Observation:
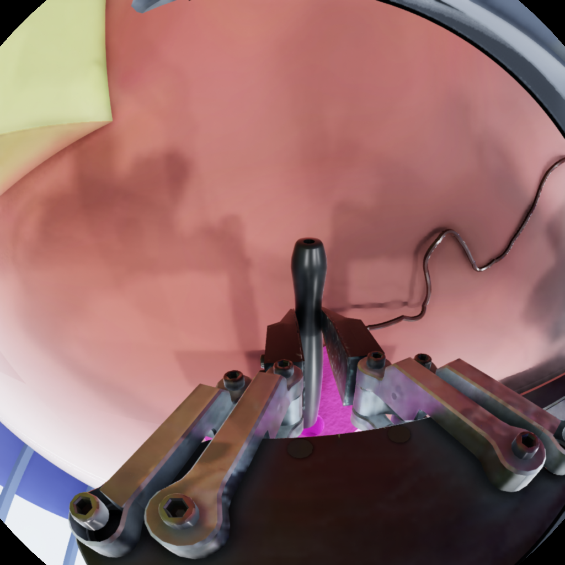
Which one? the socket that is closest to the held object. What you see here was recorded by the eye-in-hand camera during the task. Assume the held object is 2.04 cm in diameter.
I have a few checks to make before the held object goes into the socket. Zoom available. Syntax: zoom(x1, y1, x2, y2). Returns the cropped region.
zoom(250, 360, 350, 460)
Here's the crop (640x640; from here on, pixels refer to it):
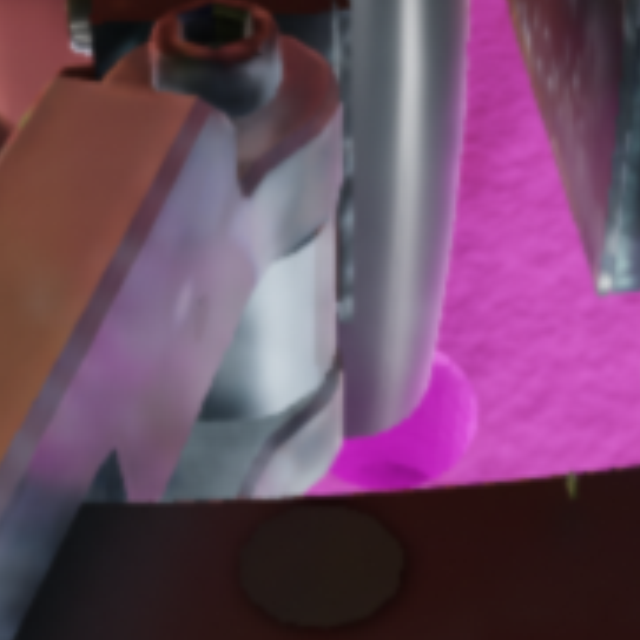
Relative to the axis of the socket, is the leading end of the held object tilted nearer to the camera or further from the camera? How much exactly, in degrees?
0°
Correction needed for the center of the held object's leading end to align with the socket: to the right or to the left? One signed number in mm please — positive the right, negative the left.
5
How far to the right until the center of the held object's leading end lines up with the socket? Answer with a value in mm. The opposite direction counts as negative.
5
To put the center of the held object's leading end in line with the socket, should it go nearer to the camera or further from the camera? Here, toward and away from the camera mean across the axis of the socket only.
Nearer
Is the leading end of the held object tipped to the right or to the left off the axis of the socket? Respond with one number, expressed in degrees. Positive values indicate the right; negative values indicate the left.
0
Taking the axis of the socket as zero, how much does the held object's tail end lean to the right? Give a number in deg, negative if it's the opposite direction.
0
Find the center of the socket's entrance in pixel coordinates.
(388, 412)
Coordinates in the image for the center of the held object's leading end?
(349, 372)
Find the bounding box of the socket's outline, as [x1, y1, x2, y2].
[298, 337, 478, 490]
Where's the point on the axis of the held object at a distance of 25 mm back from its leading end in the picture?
(353, 270)
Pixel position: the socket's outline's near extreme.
(384, 490)
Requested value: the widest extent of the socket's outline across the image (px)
180
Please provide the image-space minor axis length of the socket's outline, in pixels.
152
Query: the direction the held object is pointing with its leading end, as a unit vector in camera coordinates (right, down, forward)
[0.05, 0.85, 0.52]
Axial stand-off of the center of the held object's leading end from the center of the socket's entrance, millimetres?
3 mm
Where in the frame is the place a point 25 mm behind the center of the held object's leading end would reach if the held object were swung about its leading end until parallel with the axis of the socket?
(351, 270)
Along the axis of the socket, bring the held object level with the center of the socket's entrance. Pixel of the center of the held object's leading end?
(348, 384)
